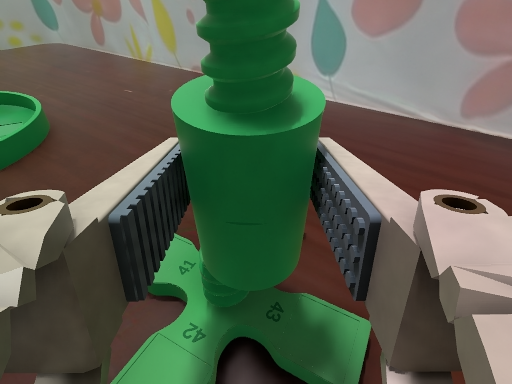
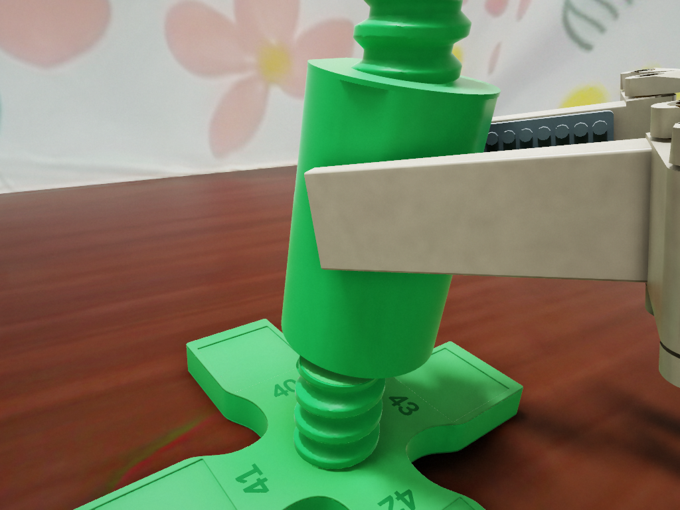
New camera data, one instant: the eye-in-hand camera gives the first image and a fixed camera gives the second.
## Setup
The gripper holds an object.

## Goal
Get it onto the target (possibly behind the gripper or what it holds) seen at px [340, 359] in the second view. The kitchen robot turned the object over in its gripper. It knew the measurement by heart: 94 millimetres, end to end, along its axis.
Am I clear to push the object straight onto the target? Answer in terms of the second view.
No. Tilt the object's upper end 4 degrees left, pivoting on its bottom. Move the object 3.9 mm left and 11.4 mm towards the camera. Then push it straight on.
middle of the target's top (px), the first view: (223, 250)
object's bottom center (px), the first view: (251, 245)
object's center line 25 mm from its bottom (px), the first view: (250, 204)
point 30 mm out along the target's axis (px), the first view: (218, 196)
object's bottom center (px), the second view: (357, 327)
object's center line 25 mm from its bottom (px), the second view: (372, 246)
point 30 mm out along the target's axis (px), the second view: (348, 253)
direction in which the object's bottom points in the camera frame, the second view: [-0.13, 0.89, 0.44]
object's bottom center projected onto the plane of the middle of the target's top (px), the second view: (357, 336)
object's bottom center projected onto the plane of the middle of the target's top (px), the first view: (251, 250)
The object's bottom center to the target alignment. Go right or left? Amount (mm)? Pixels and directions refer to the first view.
12.0 mm left
